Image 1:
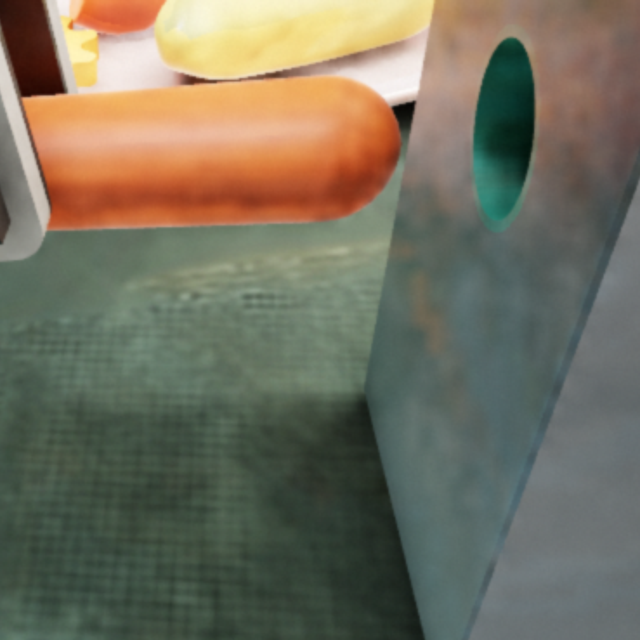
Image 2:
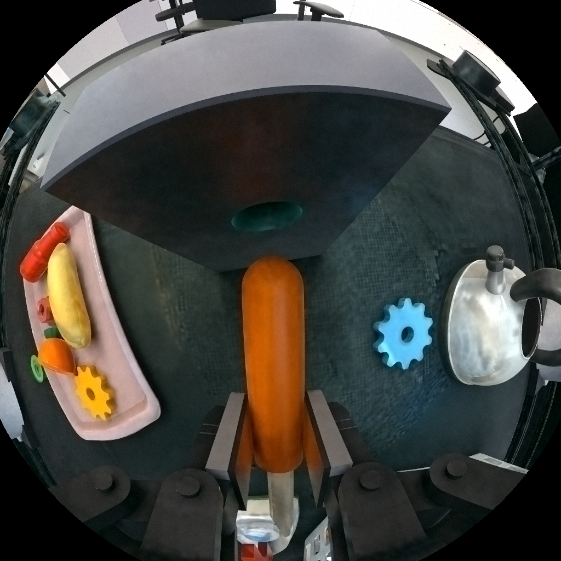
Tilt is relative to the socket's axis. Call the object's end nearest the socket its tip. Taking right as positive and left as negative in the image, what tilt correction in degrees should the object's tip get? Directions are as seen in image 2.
-8°

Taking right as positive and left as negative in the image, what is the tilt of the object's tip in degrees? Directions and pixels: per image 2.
8°

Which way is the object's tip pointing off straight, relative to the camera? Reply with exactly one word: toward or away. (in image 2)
toward

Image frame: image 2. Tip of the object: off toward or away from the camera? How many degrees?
Toward, 4°

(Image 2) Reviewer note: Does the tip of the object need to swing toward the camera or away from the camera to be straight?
The tip needs to swing 4° away from the camera.

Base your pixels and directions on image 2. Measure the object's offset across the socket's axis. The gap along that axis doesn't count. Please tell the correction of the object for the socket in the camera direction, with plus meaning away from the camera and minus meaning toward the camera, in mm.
-1.6 mm

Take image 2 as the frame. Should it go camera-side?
Yes.

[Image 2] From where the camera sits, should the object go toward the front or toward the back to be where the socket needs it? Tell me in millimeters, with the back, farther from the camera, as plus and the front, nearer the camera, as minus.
-1.6 mm
